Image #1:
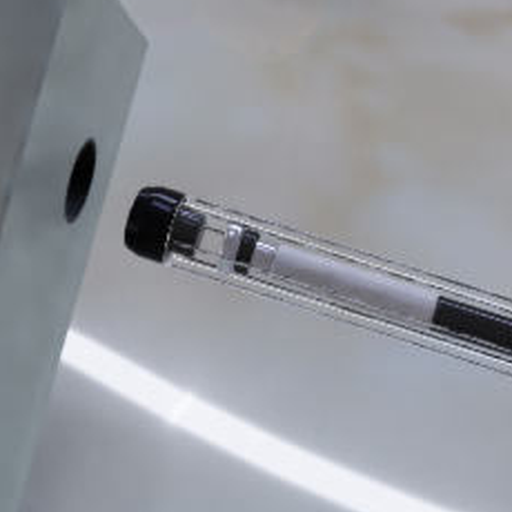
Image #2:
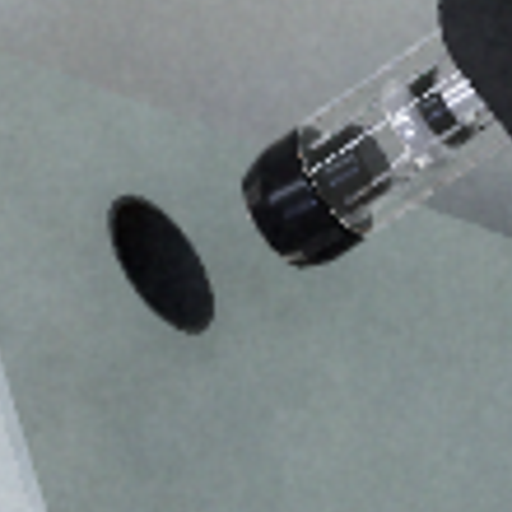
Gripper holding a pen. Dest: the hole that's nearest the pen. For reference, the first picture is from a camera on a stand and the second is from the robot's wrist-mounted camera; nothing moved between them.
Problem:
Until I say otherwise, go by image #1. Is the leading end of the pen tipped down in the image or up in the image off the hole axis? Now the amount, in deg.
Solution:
2 deg up

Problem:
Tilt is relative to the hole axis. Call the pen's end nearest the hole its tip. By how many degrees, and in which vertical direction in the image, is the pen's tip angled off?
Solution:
2° up

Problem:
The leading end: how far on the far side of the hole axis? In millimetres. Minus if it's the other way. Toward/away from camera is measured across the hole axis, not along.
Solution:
-1.1
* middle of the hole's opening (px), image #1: (81, 181)
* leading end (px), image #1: (134, 216)
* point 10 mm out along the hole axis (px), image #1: (163, 204)
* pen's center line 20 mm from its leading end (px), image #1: (299, 269)
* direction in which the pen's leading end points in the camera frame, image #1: [-0.95, -0.31, 0.04]
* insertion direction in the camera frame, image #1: [-0.96, -0.27, 0.02]
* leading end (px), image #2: (274, 220)
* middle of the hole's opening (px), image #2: (162, 263)
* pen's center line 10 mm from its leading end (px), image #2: (397, 137)
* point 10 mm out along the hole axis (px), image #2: (280, 177)
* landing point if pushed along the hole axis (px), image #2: (188, 282)
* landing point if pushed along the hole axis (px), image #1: (73, 199)
